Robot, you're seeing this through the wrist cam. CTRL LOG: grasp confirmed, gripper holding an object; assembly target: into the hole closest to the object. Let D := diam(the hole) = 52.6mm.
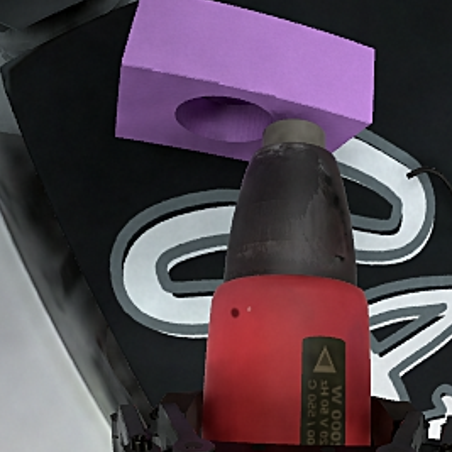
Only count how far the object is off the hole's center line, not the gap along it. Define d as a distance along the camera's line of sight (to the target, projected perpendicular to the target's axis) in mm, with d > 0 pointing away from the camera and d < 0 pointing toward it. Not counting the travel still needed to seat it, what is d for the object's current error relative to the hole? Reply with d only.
-4.8
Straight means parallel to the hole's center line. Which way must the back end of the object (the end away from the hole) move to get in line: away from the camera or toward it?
Away from the camera
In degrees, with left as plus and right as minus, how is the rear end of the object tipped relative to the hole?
-3°
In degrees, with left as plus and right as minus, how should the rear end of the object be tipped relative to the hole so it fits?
+3°
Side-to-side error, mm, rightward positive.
36.0 mm
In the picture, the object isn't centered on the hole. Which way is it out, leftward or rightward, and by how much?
Rightward, 36.0 mm
